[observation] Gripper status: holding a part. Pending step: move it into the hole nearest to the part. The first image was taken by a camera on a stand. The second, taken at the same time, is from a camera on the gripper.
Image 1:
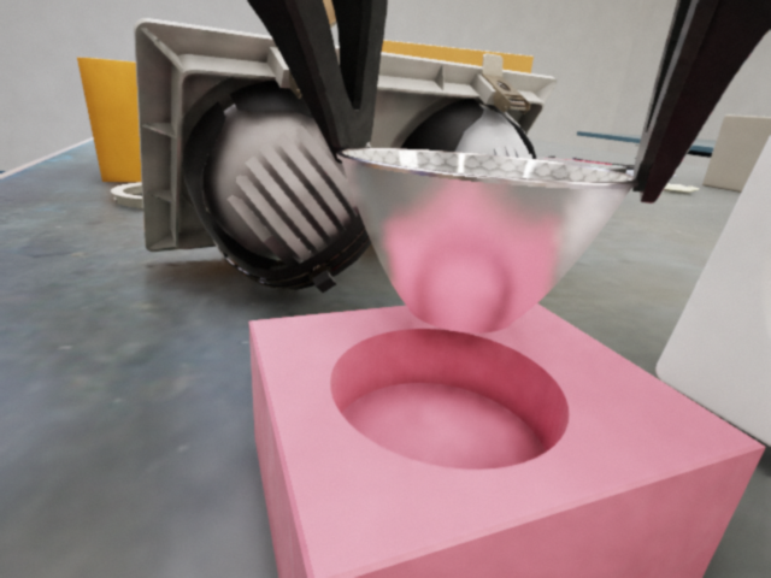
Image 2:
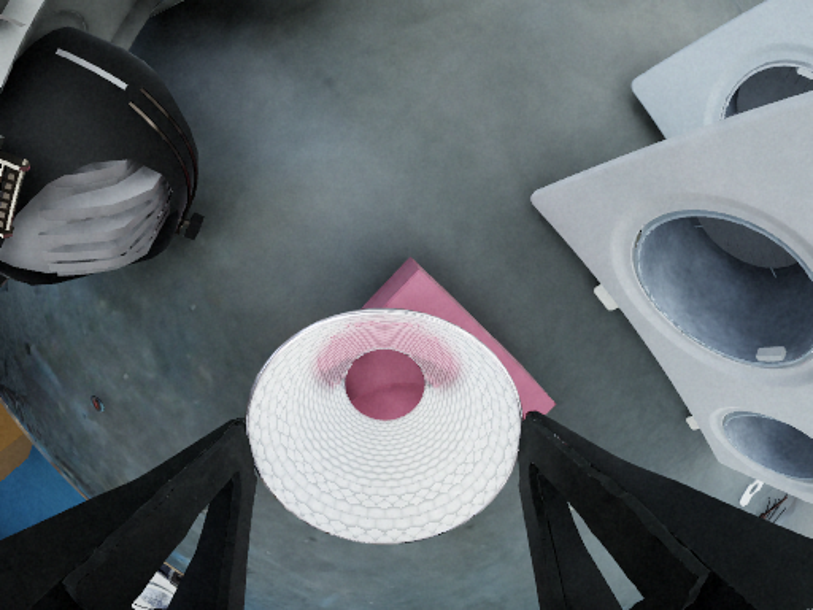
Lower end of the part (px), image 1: (459, 310)
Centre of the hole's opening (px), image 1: (446, 382)
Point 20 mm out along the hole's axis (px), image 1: (457, 304)
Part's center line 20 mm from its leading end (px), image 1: (469, 242)
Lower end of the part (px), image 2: (384, 385)
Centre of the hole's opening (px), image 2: (401, 442)
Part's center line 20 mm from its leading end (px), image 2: (384, 412)
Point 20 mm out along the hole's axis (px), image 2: (404, 473)
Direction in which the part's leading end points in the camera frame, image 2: [-0.05, -0.20, 0.98]
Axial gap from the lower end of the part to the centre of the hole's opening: 5.8 mm
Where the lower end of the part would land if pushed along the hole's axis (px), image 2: (384, 378)
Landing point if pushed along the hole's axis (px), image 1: (457, 328)
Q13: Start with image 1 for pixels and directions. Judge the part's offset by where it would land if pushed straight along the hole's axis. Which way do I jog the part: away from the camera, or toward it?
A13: toward
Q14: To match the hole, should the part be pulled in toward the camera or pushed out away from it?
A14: Pulled in
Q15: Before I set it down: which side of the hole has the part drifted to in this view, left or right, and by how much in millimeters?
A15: Right, 0.7 millimeters
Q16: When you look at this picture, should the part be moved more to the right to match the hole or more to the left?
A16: left
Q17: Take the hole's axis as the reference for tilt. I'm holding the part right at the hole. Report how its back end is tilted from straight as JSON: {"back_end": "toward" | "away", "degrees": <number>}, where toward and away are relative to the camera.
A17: {"back_end": "away", "degrees": 2}
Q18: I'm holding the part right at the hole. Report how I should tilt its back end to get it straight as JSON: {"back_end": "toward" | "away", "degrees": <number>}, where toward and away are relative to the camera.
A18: {"back_end": "toward", "degrees": 2}
